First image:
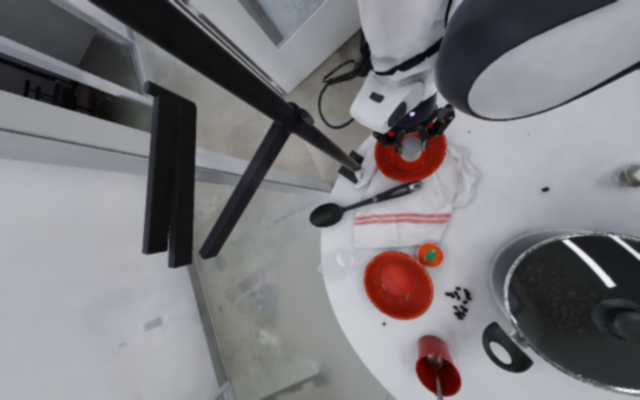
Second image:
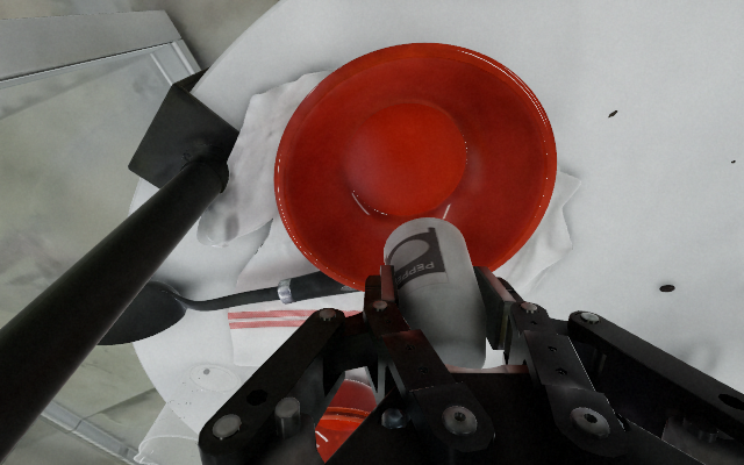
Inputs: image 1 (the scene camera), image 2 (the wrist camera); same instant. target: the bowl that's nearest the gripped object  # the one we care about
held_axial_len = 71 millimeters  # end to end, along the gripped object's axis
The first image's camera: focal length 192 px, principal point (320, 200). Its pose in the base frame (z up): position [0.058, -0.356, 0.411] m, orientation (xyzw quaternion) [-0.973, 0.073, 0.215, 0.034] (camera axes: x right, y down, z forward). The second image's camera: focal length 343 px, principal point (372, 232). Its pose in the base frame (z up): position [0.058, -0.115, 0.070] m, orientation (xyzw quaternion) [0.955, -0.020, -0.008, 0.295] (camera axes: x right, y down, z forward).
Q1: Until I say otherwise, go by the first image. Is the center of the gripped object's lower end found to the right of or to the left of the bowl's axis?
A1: right

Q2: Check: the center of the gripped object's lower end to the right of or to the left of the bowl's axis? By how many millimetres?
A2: right, 5.8 mm

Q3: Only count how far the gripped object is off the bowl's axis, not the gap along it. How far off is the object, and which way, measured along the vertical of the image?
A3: 15.2 mm toward the bottom

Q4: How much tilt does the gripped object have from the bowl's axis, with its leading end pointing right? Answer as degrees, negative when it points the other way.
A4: 0
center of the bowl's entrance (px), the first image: (408, 149)
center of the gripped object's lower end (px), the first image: (410, 152)
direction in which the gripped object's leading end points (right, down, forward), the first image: [0.42, 0.05, 0.91]
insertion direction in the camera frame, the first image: [0.42, 0.04, 0.91]
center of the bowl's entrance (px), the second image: (413, 199)
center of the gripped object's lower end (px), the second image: (424, 252)
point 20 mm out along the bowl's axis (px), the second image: (416, 217)
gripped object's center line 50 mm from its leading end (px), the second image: (439, 322)
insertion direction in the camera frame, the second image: [0.00, -0.56, 0.83]
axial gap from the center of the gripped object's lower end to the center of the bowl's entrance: 30.2 mm
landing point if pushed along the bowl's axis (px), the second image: (418, 222)
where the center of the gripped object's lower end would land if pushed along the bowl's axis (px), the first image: (410, 155)
